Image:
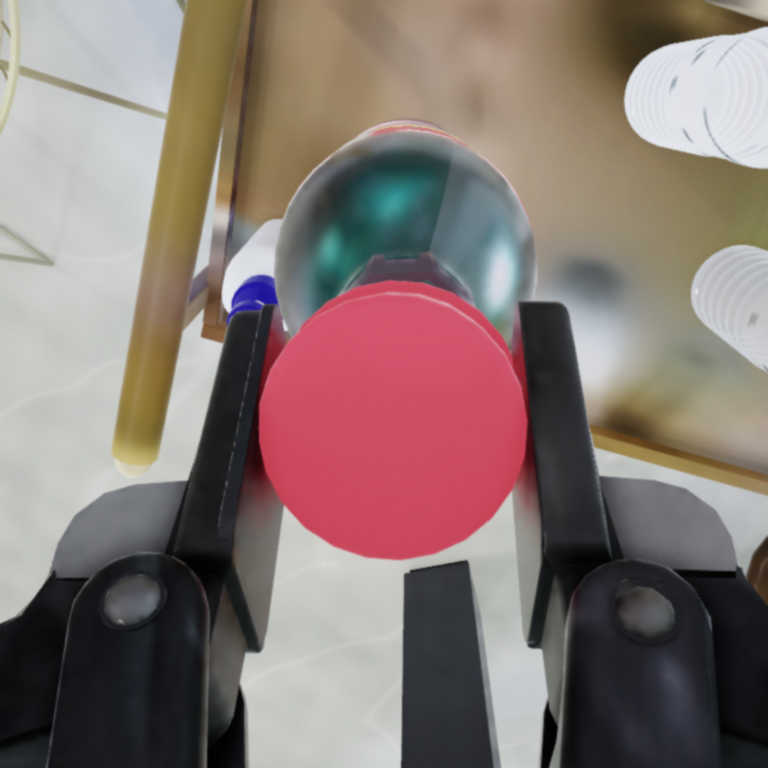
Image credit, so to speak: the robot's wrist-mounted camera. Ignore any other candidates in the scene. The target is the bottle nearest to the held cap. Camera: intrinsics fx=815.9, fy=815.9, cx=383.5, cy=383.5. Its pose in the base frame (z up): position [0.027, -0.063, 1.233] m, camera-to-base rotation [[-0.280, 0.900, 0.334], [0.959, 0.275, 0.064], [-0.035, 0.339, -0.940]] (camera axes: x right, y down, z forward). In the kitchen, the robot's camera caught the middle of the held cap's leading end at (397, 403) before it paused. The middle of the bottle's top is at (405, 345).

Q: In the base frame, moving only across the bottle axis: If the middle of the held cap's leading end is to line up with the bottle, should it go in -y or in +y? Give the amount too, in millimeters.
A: +y, 0.7 mm
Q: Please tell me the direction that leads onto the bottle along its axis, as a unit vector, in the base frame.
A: [0.00, 0.00, -1.00]
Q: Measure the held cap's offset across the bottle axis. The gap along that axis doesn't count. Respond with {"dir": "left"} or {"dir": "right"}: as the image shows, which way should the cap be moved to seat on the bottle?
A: {"dir": "right"}
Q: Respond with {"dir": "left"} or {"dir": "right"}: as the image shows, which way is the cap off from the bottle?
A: {"dir": "left"}
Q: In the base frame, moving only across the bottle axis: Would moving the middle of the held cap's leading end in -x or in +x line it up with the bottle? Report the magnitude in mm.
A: -x, 0.1 mm
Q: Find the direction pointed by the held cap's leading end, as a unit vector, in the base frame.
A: [0.21, 0.08, -0.97]
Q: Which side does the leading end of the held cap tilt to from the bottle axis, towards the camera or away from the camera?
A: Away
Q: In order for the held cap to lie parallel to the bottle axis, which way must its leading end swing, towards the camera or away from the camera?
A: Towards
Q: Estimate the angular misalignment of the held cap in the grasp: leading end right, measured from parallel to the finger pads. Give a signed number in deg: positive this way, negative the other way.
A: 0.1
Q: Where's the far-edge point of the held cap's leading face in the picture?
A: (392, 523)
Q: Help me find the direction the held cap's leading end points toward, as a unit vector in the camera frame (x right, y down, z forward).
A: [0.05, -0.12, 0.99]
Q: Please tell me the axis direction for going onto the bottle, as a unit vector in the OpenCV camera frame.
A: [0.03, -0.34, 0.94]
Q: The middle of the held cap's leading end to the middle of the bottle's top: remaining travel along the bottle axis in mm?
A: 27.0 mm
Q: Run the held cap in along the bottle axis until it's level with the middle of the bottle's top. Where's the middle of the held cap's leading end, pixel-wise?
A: (400, 344)
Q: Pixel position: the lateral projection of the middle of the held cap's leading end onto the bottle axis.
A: (403, 404)
